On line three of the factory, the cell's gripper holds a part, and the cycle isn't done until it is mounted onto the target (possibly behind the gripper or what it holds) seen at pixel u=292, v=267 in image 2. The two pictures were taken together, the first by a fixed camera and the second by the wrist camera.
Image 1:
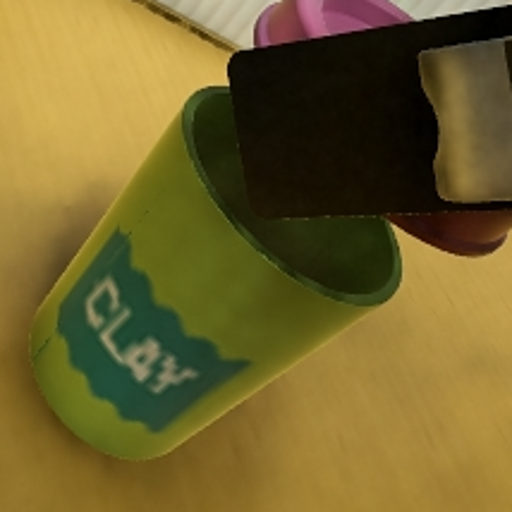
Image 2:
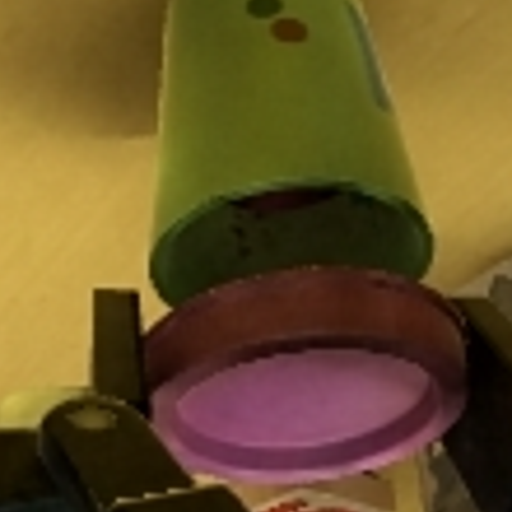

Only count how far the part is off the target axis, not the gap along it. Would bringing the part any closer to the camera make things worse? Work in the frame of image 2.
Yes
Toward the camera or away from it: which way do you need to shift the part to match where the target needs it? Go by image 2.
Away
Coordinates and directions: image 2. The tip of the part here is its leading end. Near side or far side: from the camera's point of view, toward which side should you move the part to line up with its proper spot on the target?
Far side
